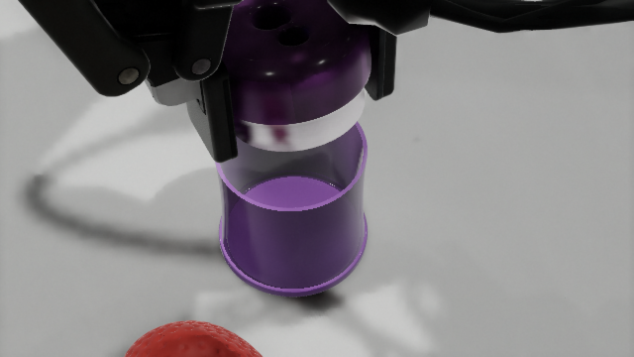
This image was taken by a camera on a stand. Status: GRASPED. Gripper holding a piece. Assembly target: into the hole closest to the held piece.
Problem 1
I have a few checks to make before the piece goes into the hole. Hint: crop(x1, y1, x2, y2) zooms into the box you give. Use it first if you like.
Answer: crop(150, 0, 440, 290)
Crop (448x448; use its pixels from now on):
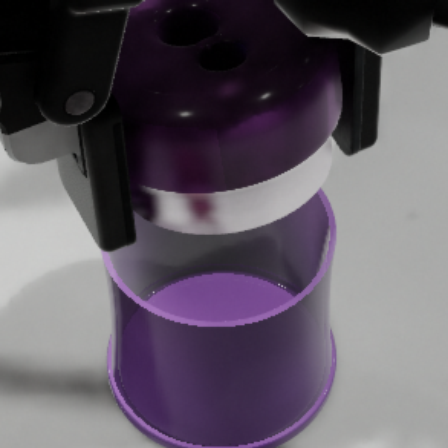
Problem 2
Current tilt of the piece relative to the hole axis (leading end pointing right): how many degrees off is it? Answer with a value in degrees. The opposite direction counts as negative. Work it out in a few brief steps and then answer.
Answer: Leading end at (225, 163)
20 mm back along its center line: (209, 74)
If it were straight, that would be at (223, 87)
The difference has a component of 13.1 px left
At about 5.68 px/mm, that's 13.1 / 5.68 = 2.3 mm
Its rear end leans asin(2.3 / 20) = 7° that way, so its leading end points right
Answer: 7
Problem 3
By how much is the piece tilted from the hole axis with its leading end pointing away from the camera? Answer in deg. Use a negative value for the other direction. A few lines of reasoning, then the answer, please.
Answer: Leading end at (225, 163)
20 mm back along its center line: (209, 74)
If it were straight, that would be at (223, 87)
The difference has a component of 15.1 px away from the camera
At about 4.12 px/mm, that's 15.1 / 4.12 = 3.7 mm
Its rear end leans asin(3.7 / 20) = 11° that way, so its leading end points toward the camera
Answer: -11
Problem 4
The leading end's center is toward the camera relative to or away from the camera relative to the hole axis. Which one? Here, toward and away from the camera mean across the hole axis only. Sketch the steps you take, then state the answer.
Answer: Leading end at (225, 163), hole at (218, 230)
Gap along the axis ≈ 5.8 mm
Pushed straight in, it lands at (225, 183)
Its miss has a component of 46.7 px away from the camera
Scale that way ≈ 4.16 px/mm
Offset = 46.7 / 4.16 = 11.2 mm
Answer: away
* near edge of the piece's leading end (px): (224, 233)
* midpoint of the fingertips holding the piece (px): (220, 169)
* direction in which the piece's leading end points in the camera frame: [0.12, 0.74, 0.67]
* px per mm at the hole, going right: 5.5
